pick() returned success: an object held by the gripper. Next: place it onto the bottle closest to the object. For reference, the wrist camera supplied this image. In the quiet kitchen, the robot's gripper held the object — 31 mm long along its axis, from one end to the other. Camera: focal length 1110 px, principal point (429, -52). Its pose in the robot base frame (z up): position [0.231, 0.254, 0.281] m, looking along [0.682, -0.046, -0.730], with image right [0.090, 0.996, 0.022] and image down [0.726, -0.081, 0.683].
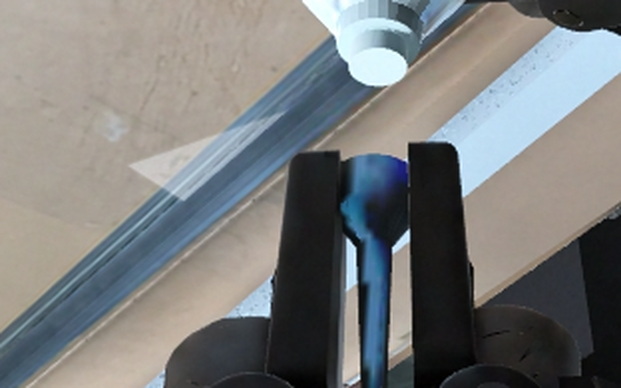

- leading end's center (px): (374, 181)
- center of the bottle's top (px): (378, 67)
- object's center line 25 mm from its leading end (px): (371, 355)
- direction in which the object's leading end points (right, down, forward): [-0.02, -0.70, 0.72]
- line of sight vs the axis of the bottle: 49°
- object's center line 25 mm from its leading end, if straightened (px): (371, 353)
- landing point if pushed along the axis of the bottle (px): (376, 59)
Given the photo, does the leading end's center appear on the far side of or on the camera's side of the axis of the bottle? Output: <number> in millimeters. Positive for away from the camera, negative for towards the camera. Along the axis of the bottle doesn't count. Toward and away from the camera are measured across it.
-1.9
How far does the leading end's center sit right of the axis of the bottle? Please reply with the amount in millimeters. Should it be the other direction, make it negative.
-0.3
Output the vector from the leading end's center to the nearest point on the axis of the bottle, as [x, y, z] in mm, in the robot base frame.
[2.0, 0.0, 0.0]
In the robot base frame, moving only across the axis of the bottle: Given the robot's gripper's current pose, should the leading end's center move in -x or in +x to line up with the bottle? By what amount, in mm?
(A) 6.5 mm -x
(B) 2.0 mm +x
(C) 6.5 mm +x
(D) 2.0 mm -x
B
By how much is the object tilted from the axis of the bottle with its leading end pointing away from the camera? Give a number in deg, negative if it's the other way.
-1
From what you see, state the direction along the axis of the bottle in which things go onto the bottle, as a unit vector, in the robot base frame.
[0.00, 0.00, -1.00]
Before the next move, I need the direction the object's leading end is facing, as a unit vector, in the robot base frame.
[-0.02, 0.00, -1.00]
